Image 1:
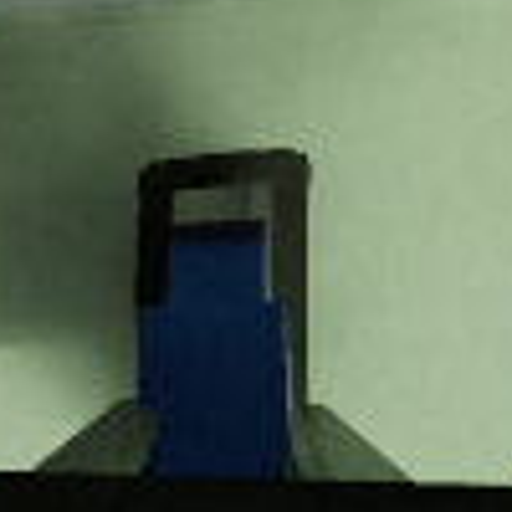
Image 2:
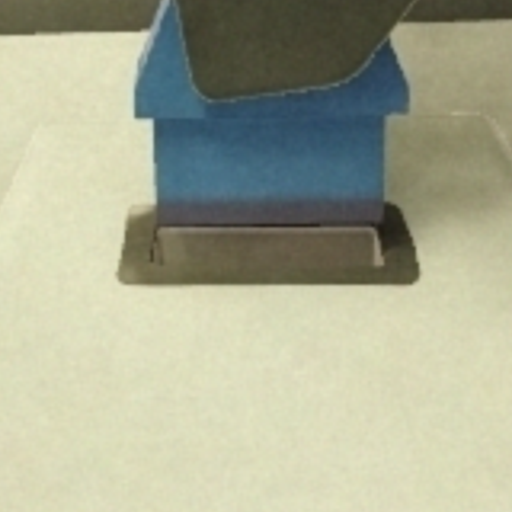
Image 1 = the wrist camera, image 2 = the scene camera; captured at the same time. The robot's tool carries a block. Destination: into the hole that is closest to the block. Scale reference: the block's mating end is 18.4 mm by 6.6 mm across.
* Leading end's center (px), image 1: (227, 342)
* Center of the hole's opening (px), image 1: (222, 309)
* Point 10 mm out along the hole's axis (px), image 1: (241, 421)
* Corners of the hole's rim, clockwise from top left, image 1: (171, 190), (276, 181), (272, 425), (169, 436)
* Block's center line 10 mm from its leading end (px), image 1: (223, 456)
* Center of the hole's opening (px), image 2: (265, 241)
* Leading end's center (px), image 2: (265, 208)
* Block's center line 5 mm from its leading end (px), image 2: (264, 152)
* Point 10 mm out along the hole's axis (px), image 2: (262, 136)
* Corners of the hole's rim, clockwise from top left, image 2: (156, 218), (375, 216), (387, 266), (148, 266)
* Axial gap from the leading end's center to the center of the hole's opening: 3.2 mm
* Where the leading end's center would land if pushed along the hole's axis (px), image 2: (266, 240)
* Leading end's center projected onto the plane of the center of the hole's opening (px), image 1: (221, 308)

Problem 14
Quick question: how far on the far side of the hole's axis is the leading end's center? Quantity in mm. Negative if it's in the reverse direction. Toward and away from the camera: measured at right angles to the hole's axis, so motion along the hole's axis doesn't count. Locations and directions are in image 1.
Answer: -0.1

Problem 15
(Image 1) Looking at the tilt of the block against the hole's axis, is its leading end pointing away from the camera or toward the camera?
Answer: Away

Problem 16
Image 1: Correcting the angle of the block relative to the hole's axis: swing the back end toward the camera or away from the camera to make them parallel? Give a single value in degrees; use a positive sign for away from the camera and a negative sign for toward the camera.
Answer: +2.7

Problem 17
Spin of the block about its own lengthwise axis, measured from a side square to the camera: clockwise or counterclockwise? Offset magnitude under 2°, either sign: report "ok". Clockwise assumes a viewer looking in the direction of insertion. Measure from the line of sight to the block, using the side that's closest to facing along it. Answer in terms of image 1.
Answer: Counterclockwise

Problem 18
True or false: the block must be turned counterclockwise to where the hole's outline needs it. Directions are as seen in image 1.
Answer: False

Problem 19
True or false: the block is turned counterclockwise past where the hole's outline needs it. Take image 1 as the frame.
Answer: True

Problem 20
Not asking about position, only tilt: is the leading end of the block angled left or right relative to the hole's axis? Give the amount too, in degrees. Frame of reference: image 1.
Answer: Right, 8.5°

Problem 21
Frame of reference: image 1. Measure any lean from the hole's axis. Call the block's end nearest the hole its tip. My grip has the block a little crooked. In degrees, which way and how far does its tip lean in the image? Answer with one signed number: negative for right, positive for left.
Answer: -8.5°
